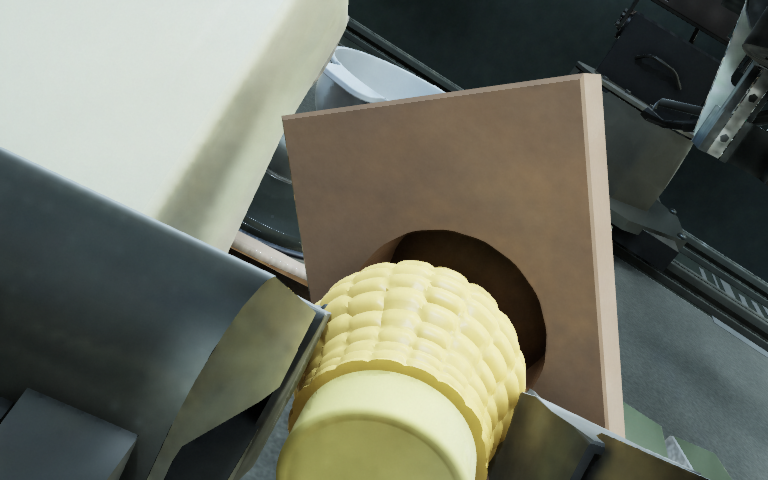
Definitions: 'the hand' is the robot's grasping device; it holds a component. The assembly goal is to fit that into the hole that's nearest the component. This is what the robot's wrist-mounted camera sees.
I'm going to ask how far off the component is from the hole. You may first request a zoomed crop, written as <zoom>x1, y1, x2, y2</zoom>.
<zoom>250, 10, 720, 480</zoom>
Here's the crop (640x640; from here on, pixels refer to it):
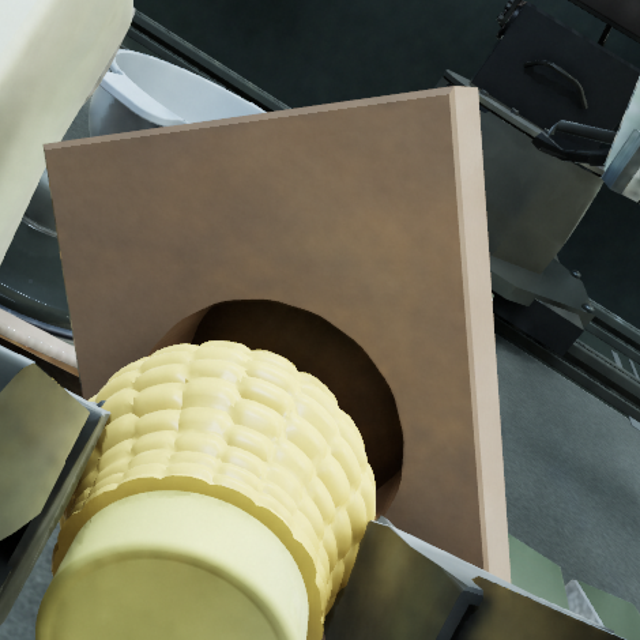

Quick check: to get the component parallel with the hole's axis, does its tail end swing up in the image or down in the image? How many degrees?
Up, 6°

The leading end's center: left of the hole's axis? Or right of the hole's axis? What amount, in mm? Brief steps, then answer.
Leading end at (221, 472), hole at (260, 437)
Gap along the axis ≈ 13.7 mm
Pushed straight in, it lands at (253, 437)
Its miss has a component of 7.1 px left
Scale that way ≈ 6.66 px/mm
Offset = 7.1 / 6.66 = 1.1 mm
Answer: Left, 1.1 mm

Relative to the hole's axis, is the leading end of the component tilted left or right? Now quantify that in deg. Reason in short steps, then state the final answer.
Leading end at (221, 472)
30 mm back along its center line: (177, 619)
If it were straight, that would be at (122, 585)
The difference has a component of 52.9 px right
At about 9.25 px/mm, that's 52.9 / 9.25 = 5.7 mm
Its tail end leans asin(5.7 / 30) = 11° that way, so its leading end points left
Answer: Left, 11°

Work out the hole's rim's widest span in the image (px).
285 px

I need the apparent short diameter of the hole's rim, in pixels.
252 px

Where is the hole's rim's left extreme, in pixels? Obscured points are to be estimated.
(131, 418)

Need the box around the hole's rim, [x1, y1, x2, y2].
[132, 299, 403, 566]

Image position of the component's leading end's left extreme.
(81, 464)

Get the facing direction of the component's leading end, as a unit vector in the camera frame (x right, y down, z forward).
[0.19, -0.33, 0.93]
